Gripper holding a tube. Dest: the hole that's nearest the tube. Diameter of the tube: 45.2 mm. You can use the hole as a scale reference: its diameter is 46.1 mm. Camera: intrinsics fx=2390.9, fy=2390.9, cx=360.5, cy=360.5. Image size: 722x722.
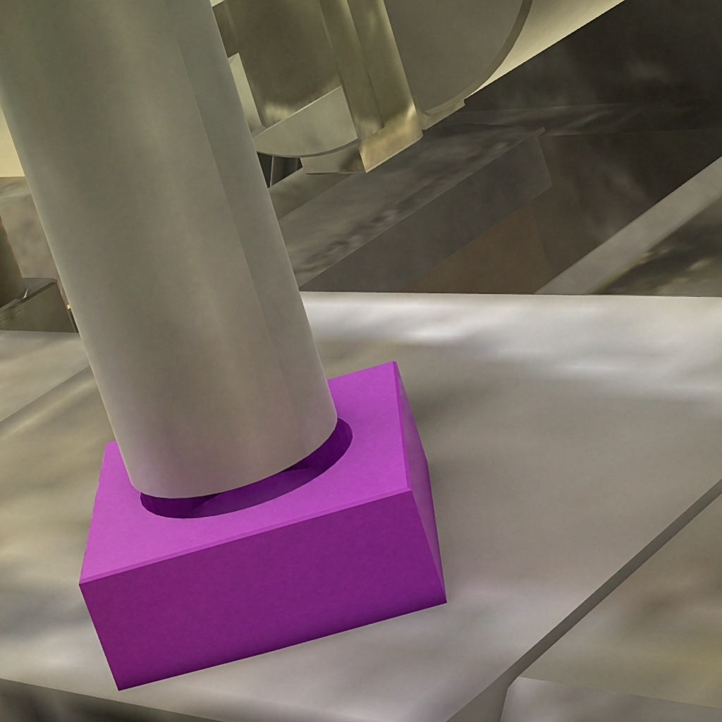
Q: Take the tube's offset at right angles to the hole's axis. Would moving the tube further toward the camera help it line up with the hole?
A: Yes
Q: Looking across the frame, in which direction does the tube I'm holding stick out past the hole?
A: To the left.
